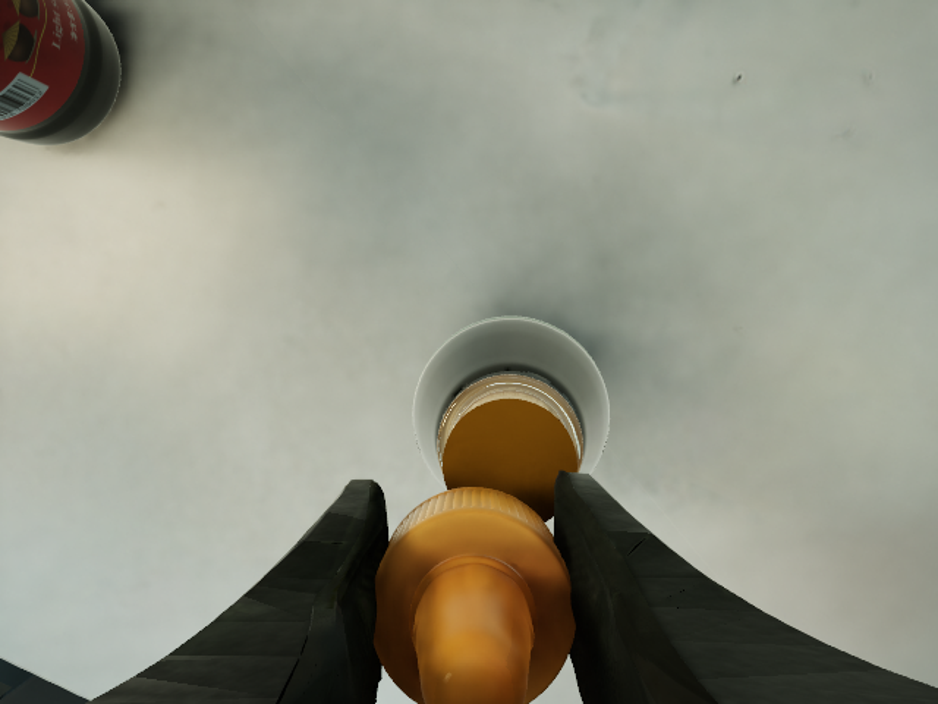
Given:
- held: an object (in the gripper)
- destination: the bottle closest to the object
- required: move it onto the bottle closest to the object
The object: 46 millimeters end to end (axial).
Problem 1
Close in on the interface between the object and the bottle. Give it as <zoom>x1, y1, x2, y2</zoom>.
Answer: <zoom>290, 264, 730, 704</zoom>
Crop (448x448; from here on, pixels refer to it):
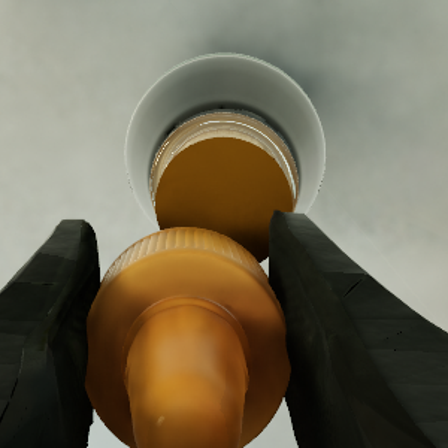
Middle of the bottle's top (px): (223, 205)
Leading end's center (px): (185, 320)
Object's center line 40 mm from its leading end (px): (187, 419)
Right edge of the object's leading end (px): (278, 330)
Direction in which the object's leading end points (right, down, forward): [0.00, 0.05, 1.00]
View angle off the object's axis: 15°
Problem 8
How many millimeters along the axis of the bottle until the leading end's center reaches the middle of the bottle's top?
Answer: Hard to tell when looking along the axis: about 10 to 25 mm. A look from the side would settle it.
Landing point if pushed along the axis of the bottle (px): (189, 293)
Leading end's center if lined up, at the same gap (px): (223, 222)
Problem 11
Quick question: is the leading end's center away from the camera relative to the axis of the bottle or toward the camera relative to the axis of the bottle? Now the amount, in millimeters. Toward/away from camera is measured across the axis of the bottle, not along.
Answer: Away, 17.1 mm
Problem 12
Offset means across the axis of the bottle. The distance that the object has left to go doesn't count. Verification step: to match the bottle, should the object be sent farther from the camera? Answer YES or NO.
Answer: NO
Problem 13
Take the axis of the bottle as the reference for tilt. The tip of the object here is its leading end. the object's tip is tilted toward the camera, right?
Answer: no
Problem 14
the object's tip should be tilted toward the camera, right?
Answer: yes
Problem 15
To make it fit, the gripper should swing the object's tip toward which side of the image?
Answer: Right
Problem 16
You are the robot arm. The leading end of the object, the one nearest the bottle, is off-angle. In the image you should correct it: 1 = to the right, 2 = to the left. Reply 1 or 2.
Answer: 1
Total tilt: 7°
